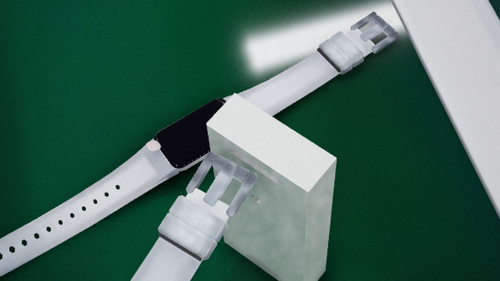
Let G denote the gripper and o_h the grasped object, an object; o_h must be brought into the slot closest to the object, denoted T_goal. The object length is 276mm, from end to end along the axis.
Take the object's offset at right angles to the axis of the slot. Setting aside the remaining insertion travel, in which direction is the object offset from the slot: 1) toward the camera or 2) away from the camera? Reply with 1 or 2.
1

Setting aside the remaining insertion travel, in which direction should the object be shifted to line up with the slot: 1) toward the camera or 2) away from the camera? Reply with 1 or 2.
2

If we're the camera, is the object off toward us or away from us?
toward us

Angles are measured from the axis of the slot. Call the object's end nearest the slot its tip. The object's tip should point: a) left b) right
b

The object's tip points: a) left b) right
a

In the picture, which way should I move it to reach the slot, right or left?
right

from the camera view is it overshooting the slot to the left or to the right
to the left

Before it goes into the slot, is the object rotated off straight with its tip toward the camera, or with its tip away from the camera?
It's rotated with its tip toward the camera.
